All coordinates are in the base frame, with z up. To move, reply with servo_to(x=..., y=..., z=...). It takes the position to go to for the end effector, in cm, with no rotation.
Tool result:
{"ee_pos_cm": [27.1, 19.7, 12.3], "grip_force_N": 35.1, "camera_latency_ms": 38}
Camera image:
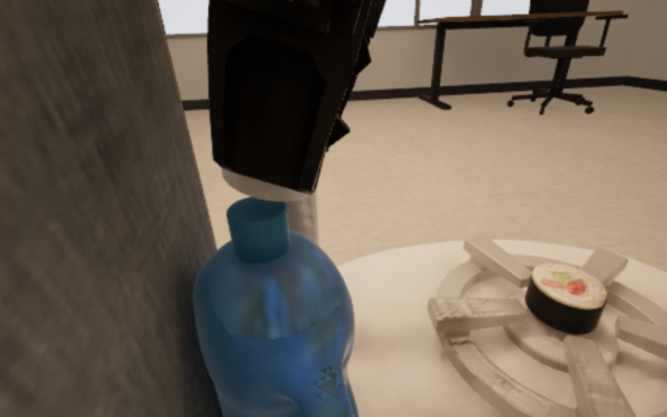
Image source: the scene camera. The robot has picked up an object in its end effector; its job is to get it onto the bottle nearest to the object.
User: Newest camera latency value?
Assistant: 38 ms
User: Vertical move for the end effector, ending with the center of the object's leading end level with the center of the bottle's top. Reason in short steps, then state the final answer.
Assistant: Now at [27.1, 19.7, 12.3]
Move by [0.0, 0.0, -0.4]
x: 27.1 + 0.0 = 27.1
y: 19.7 + 0.0 = 19.7
z: 12.3 - 0.4 = 11.9
Answer: servo_to(x=27.1, y=19.7, z=11.9)
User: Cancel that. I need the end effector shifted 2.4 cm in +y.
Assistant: servo_to(x=27.1, y=22.1, z=12.3)
